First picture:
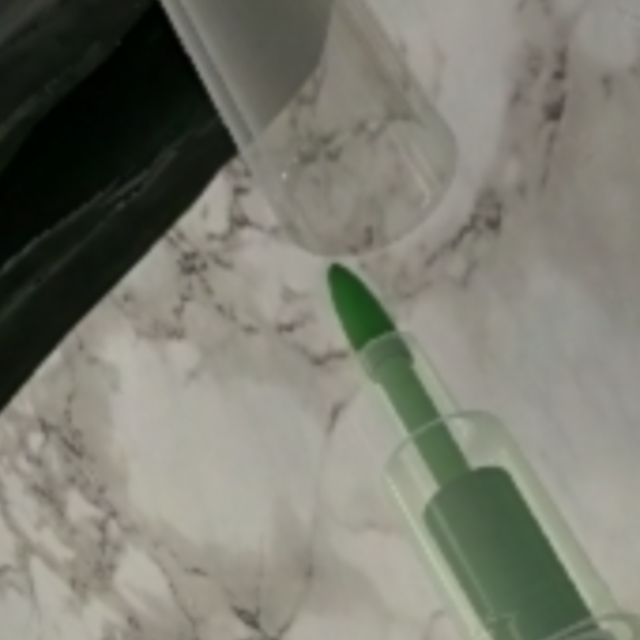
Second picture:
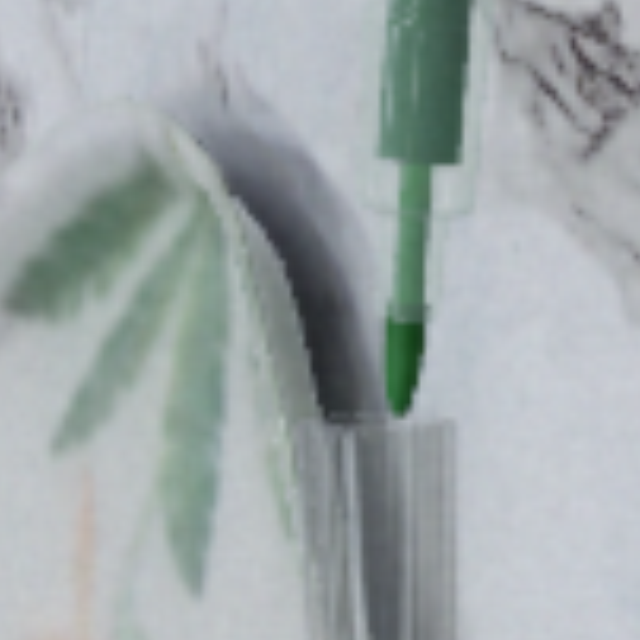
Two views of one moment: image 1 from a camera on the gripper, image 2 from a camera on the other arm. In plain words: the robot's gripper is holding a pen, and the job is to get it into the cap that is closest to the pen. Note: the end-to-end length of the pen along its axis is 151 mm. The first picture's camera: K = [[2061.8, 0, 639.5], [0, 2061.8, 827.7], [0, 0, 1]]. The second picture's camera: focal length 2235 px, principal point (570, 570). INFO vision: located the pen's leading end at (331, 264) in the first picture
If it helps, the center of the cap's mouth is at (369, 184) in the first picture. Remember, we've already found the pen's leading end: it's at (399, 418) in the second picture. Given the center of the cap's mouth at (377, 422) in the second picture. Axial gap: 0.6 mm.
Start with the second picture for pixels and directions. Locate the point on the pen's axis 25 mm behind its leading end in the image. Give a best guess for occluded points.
(429, 11)
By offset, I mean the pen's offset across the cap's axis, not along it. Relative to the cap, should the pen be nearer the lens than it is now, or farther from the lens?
Farther
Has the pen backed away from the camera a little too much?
No
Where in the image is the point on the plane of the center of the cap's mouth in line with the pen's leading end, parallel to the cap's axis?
(399, 428)
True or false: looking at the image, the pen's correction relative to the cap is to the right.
False
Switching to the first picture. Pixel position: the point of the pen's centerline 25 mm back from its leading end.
(546, 635)
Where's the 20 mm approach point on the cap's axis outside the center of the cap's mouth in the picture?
(537, 464)
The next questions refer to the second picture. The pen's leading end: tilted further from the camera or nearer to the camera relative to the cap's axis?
further
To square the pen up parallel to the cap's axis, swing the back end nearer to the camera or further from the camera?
further
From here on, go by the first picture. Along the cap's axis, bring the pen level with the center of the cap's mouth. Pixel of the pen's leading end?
(327, 256)
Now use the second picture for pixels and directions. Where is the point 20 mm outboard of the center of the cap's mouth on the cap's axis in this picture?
(372, 109)
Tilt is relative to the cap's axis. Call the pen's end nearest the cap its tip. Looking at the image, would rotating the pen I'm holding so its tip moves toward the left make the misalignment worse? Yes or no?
Yes
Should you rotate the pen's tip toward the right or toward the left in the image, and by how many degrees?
Toward the right, 5°
